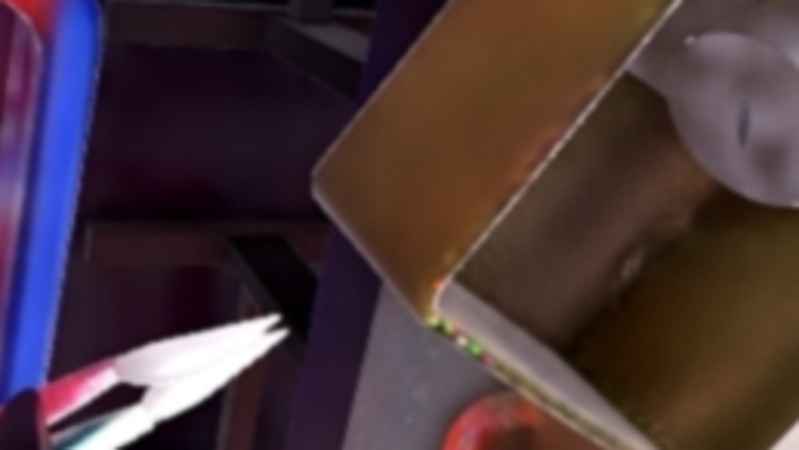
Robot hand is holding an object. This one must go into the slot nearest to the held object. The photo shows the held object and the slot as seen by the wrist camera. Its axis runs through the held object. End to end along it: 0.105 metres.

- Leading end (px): (283, 323)
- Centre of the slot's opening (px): (743, 120)
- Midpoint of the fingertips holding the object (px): (49, 420)
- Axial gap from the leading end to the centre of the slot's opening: 105 mm
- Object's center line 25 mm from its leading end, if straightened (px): (176, 374)
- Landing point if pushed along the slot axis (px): (728, 113)

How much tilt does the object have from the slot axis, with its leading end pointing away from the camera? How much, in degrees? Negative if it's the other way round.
-10.3

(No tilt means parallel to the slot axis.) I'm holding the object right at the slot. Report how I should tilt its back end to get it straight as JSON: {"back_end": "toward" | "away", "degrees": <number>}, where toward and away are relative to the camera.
{"back_end": "toward", "degrees": 10.3}

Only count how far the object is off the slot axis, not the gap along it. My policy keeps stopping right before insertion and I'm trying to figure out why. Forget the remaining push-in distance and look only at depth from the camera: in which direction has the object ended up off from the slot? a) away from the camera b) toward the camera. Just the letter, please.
a

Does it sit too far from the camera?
Yes.
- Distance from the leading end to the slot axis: 4 mm
